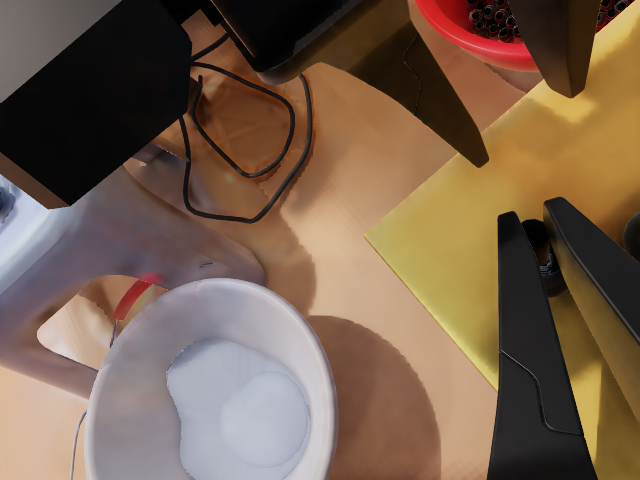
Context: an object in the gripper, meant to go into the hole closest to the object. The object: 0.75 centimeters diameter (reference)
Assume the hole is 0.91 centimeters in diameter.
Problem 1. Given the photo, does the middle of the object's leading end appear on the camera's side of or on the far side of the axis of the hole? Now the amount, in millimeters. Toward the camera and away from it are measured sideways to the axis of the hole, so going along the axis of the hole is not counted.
Camera's side, 0.6 mm

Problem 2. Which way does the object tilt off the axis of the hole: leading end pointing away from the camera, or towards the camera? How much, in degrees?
Towards, 9°

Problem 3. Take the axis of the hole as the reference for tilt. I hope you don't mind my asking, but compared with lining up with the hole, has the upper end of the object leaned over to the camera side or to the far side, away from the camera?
Far side

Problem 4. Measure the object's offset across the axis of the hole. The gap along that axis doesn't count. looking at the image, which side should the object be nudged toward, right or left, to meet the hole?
right

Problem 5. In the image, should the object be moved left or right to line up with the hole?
Right

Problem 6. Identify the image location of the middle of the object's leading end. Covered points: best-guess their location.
[533, 255]

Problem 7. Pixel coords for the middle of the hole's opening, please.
[543, 258]

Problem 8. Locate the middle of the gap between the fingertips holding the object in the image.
[525, 217]

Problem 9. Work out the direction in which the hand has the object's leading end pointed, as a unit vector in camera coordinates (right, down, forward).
[0.34, 0.46, 0.82]

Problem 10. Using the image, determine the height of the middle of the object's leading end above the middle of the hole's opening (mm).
4.5 mm

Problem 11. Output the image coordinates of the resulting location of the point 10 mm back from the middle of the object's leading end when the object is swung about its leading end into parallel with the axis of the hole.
[532, 243]

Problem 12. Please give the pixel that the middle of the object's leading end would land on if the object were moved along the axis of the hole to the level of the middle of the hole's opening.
[533, 260]
